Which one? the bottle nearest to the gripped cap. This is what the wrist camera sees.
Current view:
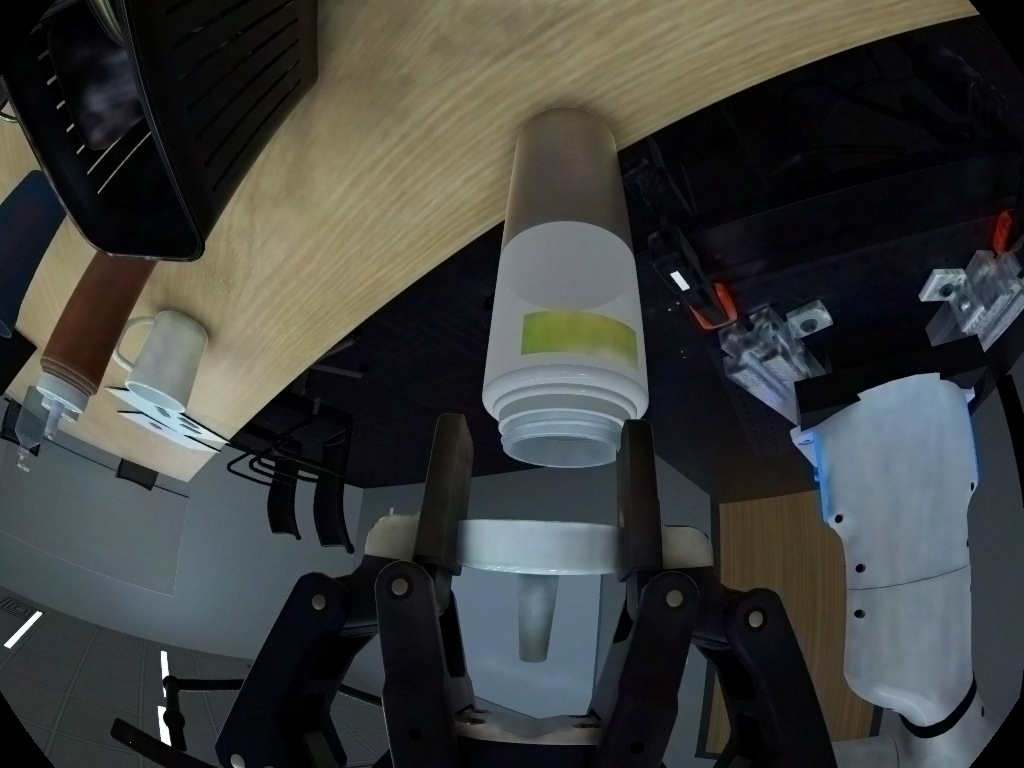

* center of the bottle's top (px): [563, 453]
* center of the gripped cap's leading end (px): [540, 526]
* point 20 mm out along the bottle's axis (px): [560, 525]
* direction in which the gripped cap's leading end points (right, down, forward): [0.06, -0.92, 0.40]
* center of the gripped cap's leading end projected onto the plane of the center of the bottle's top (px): [545, 442]
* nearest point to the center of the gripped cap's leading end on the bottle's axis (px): [559, 531]
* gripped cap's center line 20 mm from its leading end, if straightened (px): [535, 607]
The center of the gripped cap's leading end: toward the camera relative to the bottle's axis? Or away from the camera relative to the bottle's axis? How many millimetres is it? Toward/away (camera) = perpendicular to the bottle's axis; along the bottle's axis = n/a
9.5 mm toward
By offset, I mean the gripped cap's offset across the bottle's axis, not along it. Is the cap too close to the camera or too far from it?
Too close
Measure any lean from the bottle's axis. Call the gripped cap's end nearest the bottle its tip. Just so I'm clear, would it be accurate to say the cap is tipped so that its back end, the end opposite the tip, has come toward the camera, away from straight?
No
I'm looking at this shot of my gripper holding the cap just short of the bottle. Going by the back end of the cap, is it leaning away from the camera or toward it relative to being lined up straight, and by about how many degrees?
Away from the camera, 2°
